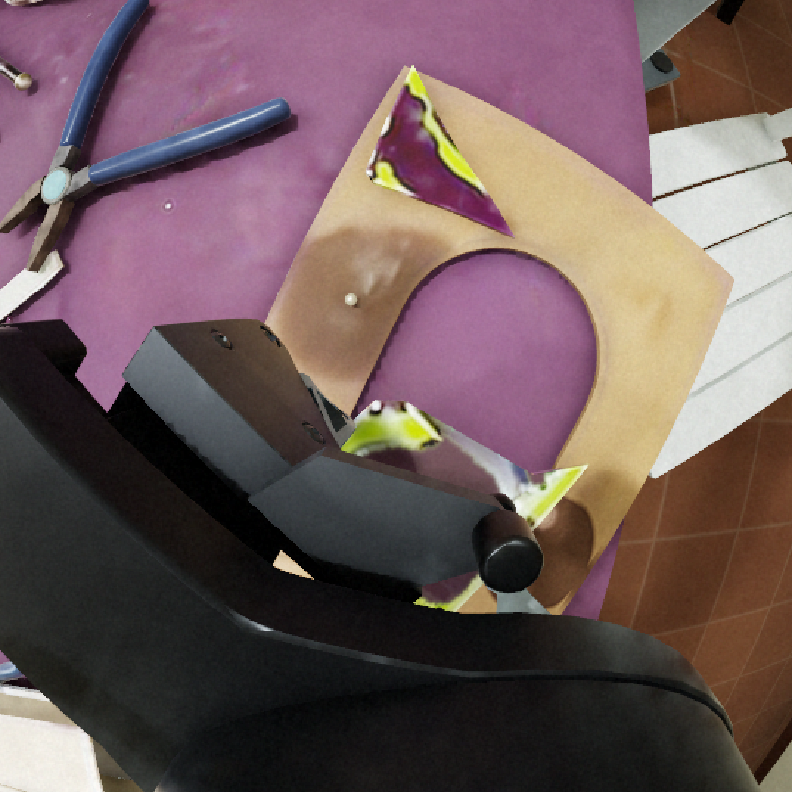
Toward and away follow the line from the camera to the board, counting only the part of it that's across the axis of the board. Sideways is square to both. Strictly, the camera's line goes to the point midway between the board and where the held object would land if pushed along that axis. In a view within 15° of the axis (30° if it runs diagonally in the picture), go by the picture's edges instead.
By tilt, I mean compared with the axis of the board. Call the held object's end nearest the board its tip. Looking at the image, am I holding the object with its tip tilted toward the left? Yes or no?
Yes
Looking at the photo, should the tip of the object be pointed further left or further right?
It should be pointed further right.
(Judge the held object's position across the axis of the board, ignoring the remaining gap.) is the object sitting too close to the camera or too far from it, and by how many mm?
too far from the camera, 4.5 mm
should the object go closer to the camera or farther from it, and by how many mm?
closer to the camera, 4.5 mm
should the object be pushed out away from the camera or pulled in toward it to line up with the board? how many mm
pulled in toward the camera, 4.5 mm
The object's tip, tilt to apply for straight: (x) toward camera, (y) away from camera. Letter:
x
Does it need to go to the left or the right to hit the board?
right
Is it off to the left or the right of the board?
left
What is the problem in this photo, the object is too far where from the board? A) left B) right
A
